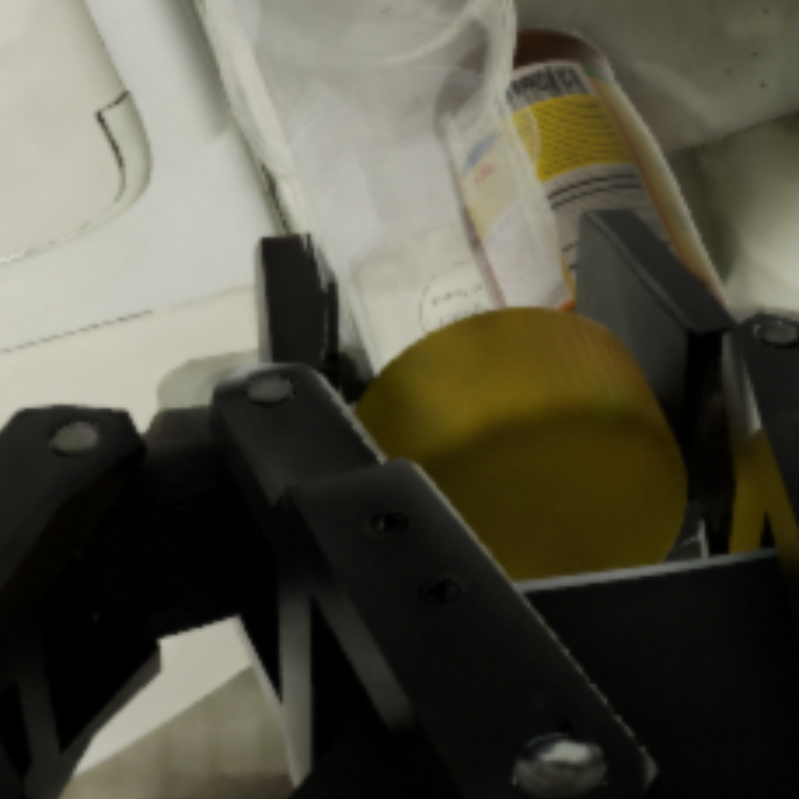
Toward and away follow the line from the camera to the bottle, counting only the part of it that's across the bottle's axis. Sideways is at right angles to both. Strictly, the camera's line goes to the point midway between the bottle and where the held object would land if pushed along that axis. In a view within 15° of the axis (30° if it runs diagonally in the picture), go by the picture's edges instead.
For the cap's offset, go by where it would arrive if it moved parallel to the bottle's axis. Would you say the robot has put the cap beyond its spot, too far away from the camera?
Yes

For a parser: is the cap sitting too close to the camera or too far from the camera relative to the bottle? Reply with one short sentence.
It is too far from the camera.

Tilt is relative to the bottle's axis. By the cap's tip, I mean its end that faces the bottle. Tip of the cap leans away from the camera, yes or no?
Yes
